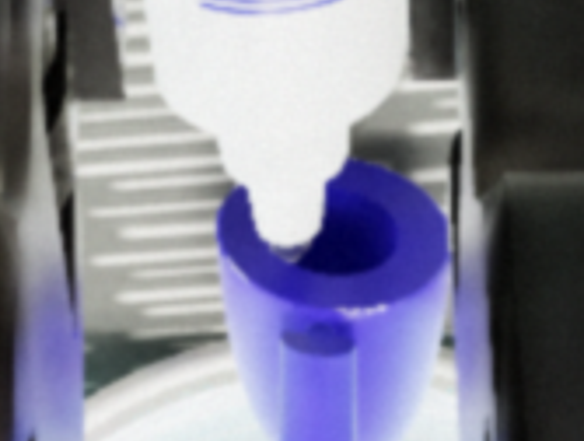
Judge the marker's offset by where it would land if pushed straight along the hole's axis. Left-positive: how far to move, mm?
-4 mm
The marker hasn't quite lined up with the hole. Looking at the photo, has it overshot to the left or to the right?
It has overshot to the left.
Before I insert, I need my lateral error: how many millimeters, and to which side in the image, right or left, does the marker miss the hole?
4 mm, left
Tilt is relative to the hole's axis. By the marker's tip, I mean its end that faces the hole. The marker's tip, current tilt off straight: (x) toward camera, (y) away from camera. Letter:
y
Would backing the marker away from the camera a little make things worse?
No
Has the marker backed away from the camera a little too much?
No
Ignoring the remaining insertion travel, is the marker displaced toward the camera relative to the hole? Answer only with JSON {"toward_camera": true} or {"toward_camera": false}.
{"toward_camera": true}
